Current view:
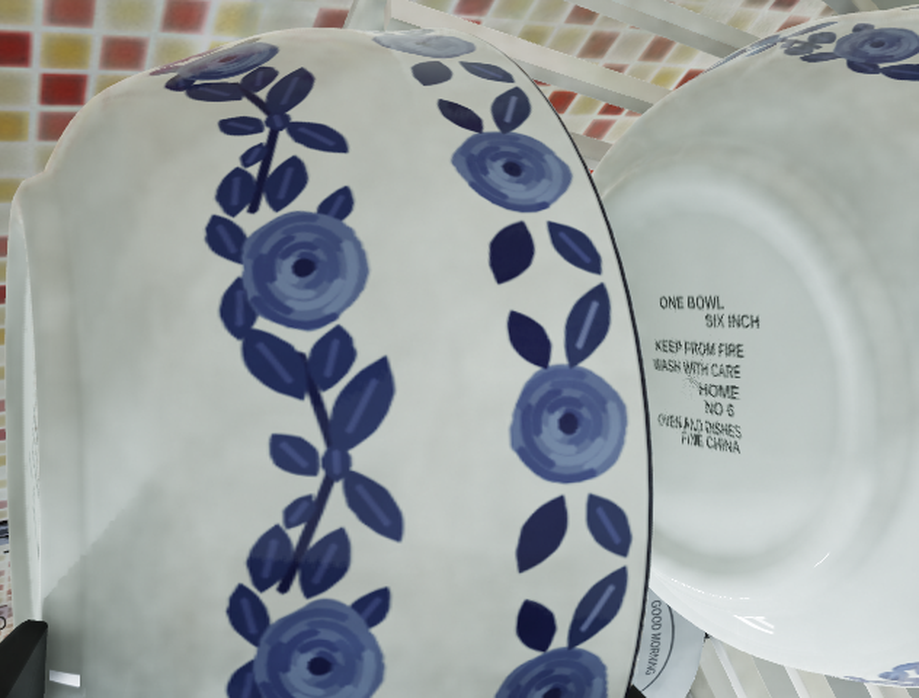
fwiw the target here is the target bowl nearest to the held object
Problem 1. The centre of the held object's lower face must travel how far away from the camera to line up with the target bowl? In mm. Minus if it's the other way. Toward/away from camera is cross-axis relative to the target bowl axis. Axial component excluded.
-26.3
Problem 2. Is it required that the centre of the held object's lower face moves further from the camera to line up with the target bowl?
no
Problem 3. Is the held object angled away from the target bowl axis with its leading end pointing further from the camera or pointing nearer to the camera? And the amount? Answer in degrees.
nearer, 1 degree
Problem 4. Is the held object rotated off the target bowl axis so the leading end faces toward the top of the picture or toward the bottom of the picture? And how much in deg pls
down, 6 degrees
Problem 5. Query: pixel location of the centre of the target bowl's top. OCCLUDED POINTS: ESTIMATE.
(681, 383)
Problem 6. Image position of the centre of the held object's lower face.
(399, 434)
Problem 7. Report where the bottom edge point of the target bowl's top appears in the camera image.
(728, 606)
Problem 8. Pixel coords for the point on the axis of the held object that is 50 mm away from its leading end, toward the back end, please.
(137, 452)
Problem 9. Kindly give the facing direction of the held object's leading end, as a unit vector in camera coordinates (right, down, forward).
[0.88, -0.02, 0.48]
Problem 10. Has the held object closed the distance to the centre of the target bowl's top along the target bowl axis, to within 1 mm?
no
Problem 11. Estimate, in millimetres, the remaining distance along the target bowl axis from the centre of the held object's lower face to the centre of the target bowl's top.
51.8 mm
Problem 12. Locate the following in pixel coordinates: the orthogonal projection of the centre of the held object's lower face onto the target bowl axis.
(465, 425)
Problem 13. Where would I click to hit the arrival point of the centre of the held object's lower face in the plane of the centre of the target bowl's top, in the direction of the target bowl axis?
(599, 396)
